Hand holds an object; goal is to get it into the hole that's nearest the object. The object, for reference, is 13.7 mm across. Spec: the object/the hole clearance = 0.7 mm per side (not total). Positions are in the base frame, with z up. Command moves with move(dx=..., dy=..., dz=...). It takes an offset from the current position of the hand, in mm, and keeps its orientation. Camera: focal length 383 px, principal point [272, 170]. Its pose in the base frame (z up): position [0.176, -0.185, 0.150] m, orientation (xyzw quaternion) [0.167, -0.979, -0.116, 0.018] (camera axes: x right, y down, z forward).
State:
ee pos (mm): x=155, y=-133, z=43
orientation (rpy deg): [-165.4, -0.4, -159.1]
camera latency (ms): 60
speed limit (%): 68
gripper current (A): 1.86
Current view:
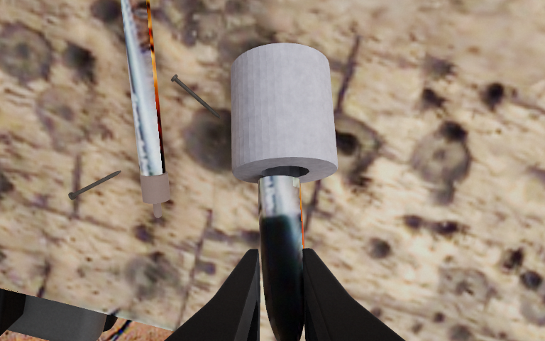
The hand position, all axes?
x=155, y=-133, z=43
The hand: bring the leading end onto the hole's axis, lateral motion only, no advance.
move(dx=-1, dy=-3, dz=4)
